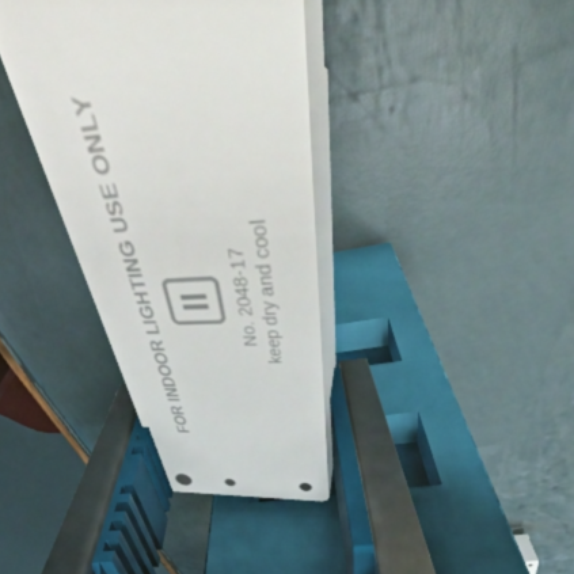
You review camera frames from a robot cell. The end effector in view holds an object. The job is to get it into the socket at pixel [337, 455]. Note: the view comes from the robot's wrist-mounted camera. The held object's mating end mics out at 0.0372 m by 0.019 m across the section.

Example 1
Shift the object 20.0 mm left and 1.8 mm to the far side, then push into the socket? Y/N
No. That move goes the wrong way. Swing the object's back end 3° left, pivoting on its leading end. Turn it 9° counterclockwise, as seen from its back end. Move the object 20.0 mm right and 1.8 mm to the far side. Then slide it straight in.
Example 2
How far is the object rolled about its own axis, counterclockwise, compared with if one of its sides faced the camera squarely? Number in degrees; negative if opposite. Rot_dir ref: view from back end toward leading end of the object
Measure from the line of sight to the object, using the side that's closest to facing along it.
-19
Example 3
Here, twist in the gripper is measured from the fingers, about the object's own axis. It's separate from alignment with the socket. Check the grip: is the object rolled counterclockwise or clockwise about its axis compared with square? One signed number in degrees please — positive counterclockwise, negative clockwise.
-10
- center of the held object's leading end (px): (253, 465)
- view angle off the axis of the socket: 44°
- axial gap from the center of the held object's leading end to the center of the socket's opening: 3.8 mm
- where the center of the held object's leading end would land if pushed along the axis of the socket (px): (256, 476)
